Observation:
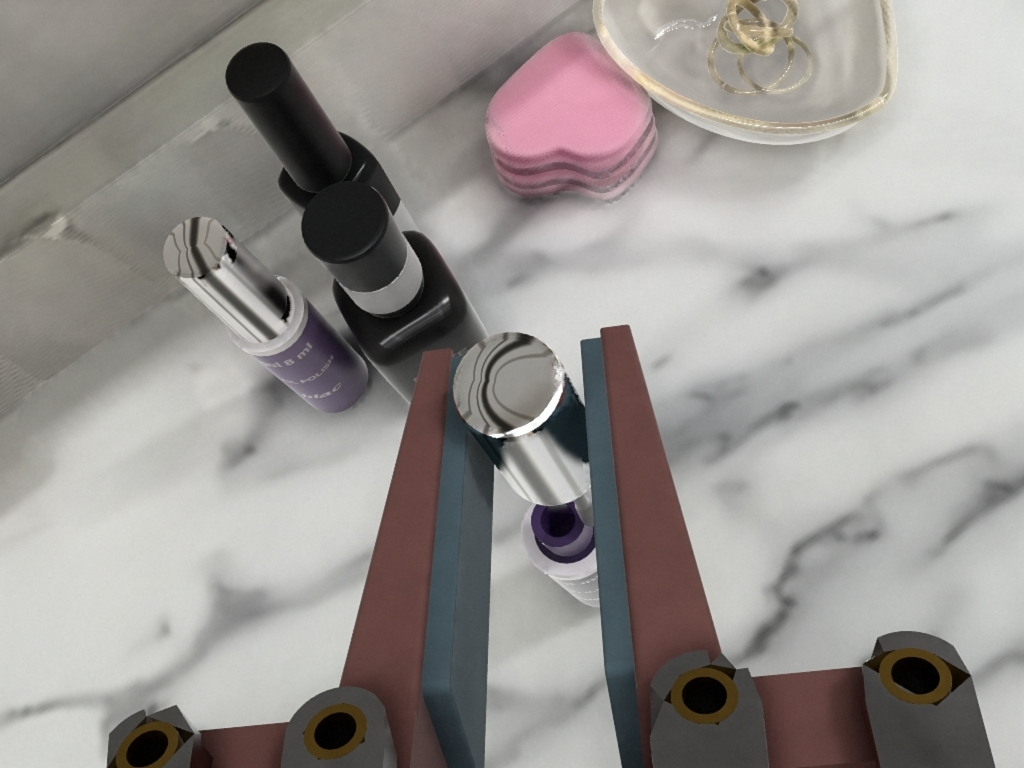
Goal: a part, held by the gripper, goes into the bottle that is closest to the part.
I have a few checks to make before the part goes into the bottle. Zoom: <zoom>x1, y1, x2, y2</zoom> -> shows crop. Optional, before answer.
<zoom>530, 420, 680, 570</zoom>
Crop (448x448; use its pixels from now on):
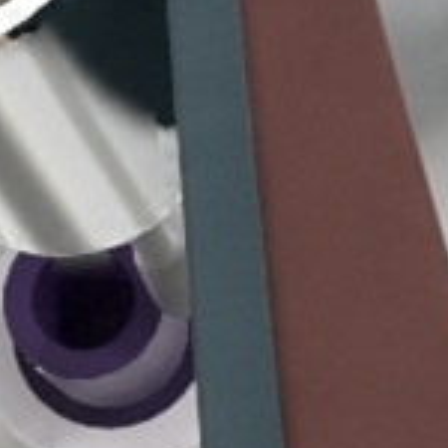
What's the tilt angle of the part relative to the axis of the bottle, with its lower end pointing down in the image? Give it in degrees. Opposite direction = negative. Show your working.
Lower end at (182, 289)
50 mm back along its center line: (59, 94)
If it were straight, that would be at (71, 95)
The difference has a component of 1.7 px up in the image
At about 18.44 px/mm, that's 1.7 / 18.44 = 0.1 mm
Its upper end leans asin(0.1 / 50) = 0° that way
Final answer: 0
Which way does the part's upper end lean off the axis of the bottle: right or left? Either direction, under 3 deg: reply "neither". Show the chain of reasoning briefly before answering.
Lower end at (182, 289)
50 mm back along its center line: (59, 94)
If it were straight, that would be at (71, 95)
The difference has a component of 12.1 px left
At about 18.89 px/mm, that's 12.1 / 18.89 = 0.6 mm
Its upper end leans asin(0.6 / 50) = 1° that way, so its lower end points right
Final answer: neither
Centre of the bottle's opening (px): (83, 298)
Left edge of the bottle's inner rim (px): (30, 300)
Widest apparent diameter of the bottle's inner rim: 106 px
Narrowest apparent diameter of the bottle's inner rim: 102 px
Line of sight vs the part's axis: 14 deg
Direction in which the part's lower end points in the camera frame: [0.20, 0.32, 0.93]
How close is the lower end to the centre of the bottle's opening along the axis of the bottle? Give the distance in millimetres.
Hard to tell from nearly end-on: probably 0 to 8 mm. A look from the side would help.
